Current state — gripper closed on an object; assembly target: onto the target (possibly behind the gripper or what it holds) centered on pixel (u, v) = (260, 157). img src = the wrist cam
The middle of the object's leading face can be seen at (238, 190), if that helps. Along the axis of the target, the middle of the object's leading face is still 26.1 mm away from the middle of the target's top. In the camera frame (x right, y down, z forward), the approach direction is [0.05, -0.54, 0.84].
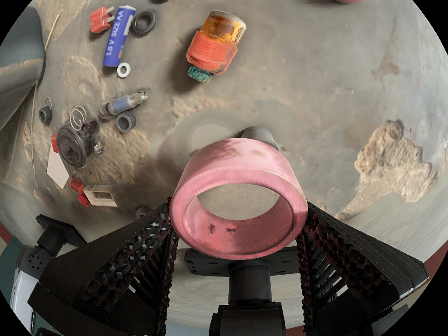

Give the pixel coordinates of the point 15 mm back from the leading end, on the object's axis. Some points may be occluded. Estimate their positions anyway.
(238, 207)
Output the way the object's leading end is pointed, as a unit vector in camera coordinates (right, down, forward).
[0.06, -0.53, 0.85]
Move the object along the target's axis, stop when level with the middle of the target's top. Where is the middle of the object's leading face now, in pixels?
(237, 167)
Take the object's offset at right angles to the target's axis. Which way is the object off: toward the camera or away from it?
Away from the camera, 6.2 mm.
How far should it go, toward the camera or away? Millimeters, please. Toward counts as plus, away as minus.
+6.2 mm
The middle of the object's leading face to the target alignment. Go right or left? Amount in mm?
17.6 mm right
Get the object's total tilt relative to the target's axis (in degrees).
1
